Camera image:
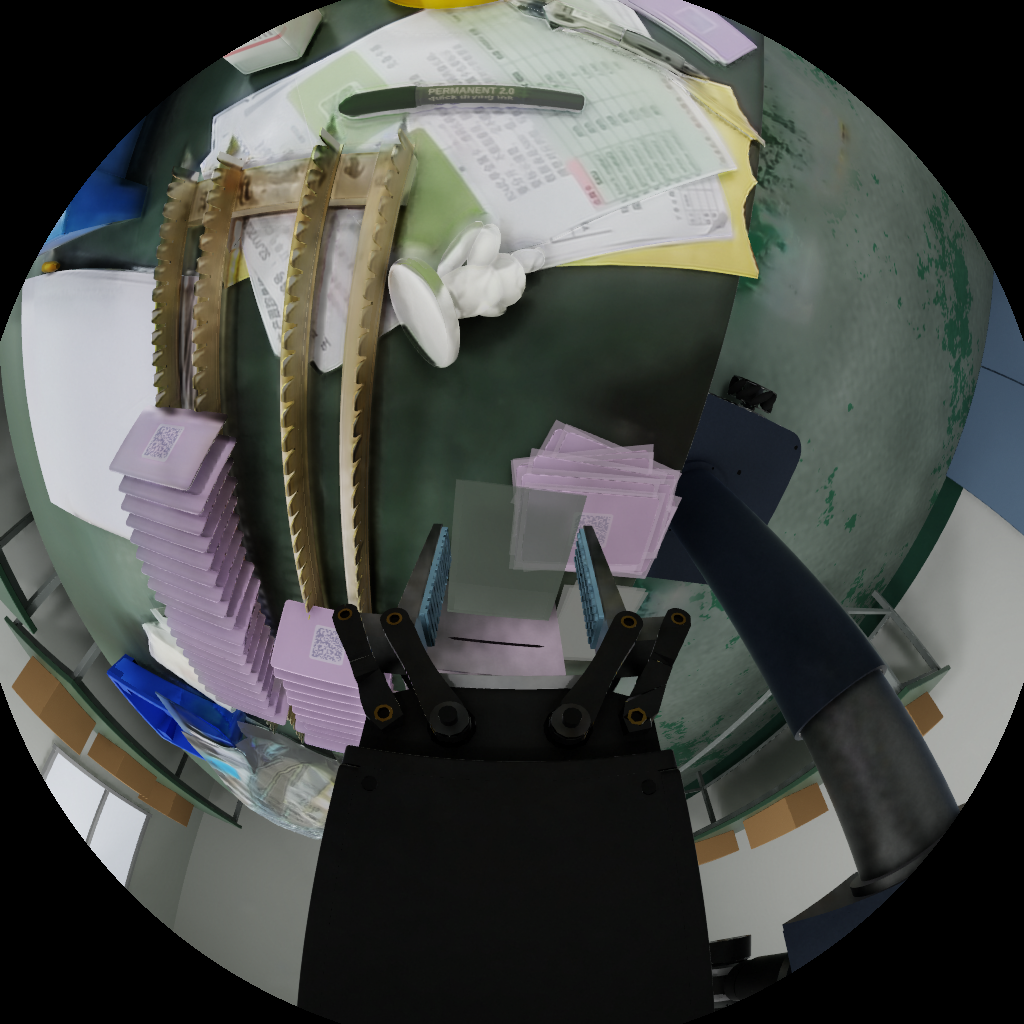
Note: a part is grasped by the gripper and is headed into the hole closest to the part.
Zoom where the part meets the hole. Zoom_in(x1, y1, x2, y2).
zoom_in(310, 440, 600, 730)
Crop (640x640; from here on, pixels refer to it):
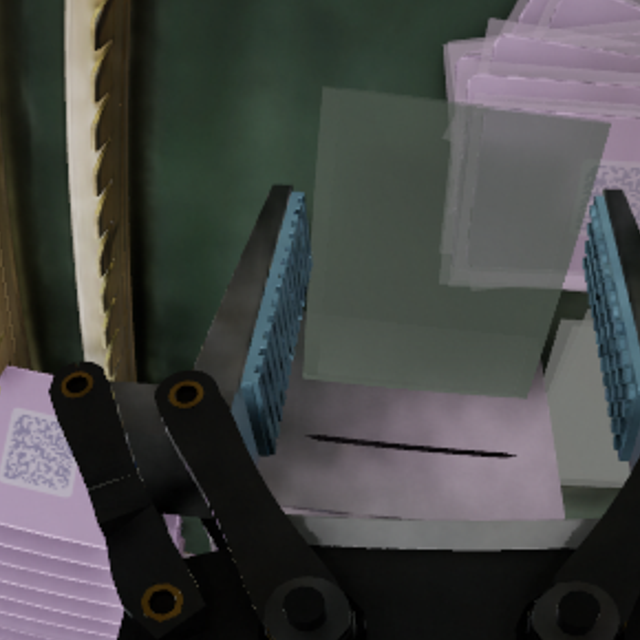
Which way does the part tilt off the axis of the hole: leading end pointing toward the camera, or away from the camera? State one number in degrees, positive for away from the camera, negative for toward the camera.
2
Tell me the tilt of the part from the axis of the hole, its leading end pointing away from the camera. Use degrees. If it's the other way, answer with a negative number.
2
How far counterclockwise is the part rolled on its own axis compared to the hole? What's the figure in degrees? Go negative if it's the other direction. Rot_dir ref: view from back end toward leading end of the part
0
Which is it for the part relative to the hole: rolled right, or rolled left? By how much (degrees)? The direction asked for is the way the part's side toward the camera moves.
0°
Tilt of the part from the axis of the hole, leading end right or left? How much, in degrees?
0°
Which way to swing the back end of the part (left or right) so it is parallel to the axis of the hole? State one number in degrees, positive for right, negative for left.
0
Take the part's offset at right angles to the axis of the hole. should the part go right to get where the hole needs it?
yes
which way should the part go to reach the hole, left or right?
right
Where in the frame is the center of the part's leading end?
(415, 390)
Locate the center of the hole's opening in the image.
(412, 447)
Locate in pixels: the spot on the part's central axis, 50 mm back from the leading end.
(442, 253)
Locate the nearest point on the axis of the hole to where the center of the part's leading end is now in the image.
(424, 391)
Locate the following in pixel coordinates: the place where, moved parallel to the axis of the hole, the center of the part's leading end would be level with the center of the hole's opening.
(404, 446)
